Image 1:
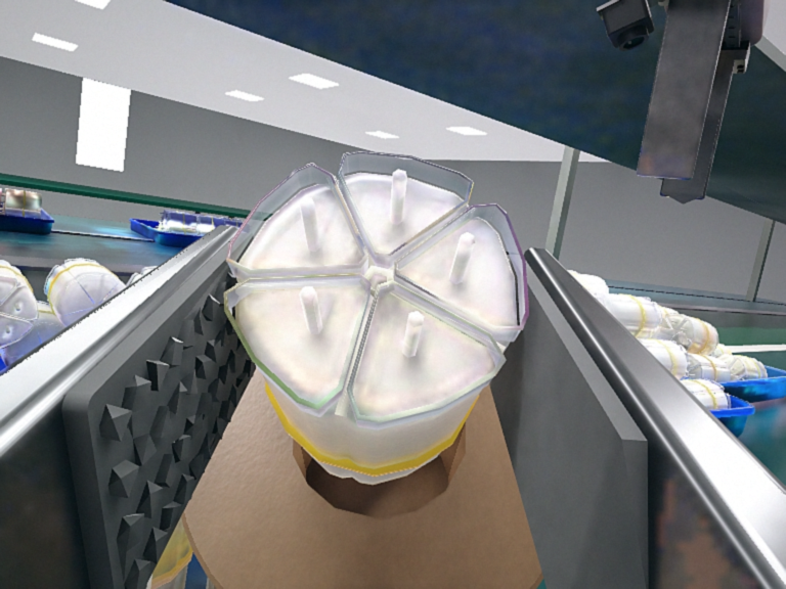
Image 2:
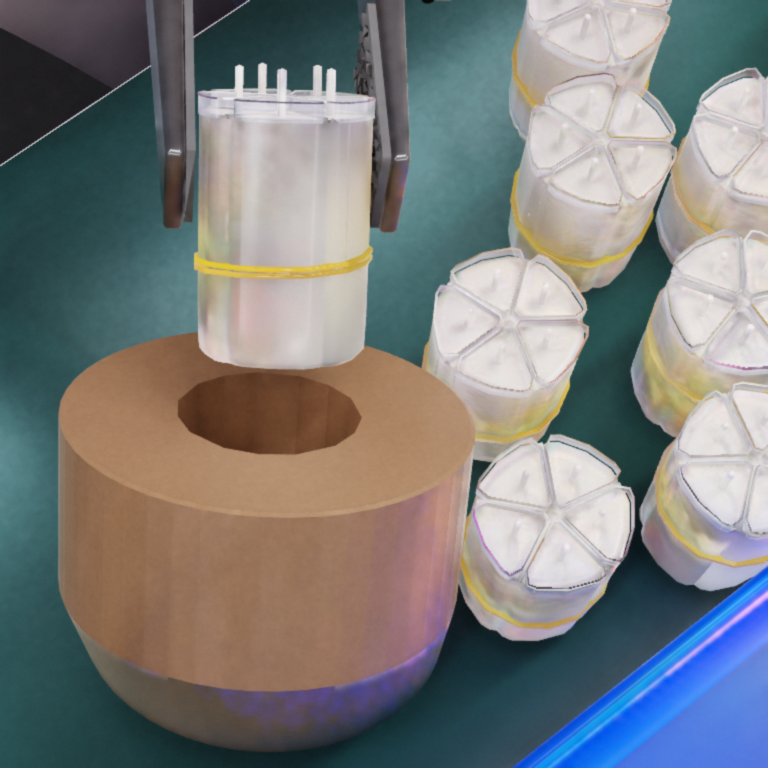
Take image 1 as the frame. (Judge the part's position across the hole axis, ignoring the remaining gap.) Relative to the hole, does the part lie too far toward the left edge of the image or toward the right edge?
It lies too far toward the left edge.

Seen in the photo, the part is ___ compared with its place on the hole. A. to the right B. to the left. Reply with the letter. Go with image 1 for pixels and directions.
B

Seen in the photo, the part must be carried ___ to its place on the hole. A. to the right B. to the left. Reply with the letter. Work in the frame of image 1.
A

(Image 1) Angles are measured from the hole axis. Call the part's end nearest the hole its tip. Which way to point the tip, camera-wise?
Toward the camera.

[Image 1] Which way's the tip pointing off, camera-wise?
Away from the camera.
